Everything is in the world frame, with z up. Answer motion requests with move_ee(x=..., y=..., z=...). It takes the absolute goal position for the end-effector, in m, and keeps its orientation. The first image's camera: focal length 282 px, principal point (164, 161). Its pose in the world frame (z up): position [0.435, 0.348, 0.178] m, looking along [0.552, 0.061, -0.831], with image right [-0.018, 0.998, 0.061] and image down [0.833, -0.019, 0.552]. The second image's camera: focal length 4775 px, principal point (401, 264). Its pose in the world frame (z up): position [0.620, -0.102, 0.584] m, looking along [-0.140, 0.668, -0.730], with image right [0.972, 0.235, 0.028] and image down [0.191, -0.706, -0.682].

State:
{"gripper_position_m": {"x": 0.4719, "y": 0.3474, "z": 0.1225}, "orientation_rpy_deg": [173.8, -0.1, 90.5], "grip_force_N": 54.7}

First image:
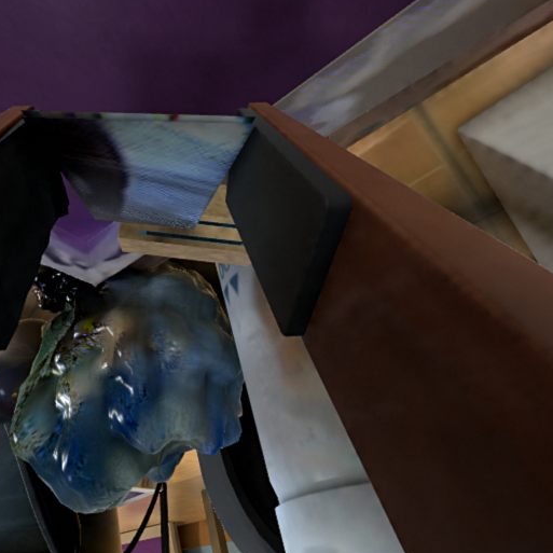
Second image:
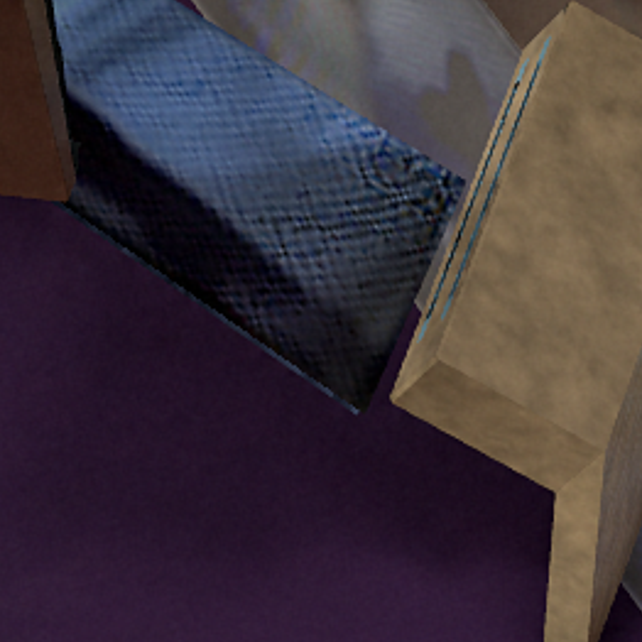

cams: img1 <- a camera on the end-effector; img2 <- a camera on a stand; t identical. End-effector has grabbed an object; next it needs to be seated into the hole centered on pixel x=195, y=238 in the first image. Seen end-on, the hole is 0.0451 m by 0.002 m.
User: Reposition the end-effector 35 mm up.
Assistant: move_ee(x=0.4719, y=0.3474, z=0.1575)
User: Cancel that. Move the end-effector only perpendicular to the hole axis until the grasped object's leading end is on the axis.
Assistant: move_ee(x=0.4748, y=0.3700, z=0.1283)
